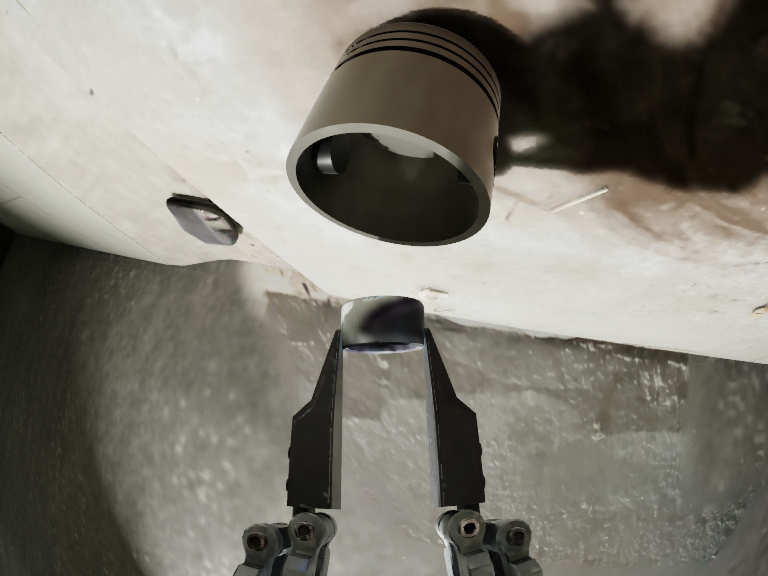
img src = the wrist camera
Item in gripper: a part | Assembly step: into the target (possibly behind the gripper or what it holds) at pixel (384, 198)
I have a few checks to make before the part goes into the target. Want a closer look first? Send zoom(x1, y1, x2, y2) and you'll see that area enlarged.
zoom(190, 30, 580, 420)
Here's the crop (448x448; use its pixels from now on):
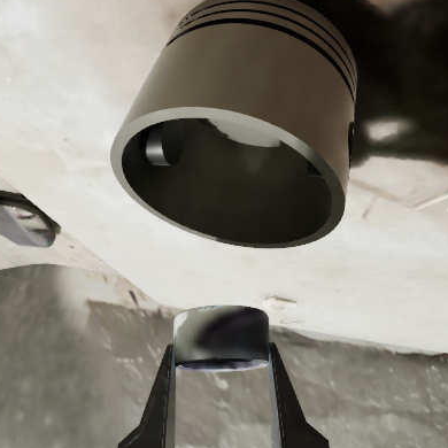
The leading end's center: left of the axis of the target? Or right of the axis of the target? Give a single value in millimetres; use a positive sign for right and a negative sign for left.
8.5
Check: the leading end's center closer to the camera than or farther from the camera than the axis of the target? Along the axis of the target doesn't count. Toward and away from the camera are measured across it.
farther
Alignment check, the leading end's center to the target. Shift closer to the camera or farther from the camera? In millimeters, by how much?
closer, 33.7 mm
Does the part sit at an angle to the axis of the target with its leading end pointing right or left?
left
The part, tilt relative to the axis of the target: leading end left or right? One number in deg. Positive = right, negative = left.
-15
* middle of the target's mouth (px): (223, 193)
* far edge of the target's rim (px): (215, 237)
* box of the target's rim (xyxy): [121, 117, 332, 243]
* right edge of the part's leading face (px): (268, 317)
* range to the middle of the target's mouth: 10.2 cm
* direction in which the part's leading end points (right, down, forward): [-0.02, -0.96, 0.29]
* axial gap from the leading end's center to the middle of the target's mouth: 23.1 mm
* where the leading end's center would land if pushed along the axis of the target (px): (238, 251)
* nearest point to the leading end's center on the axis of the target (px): (199, 275)
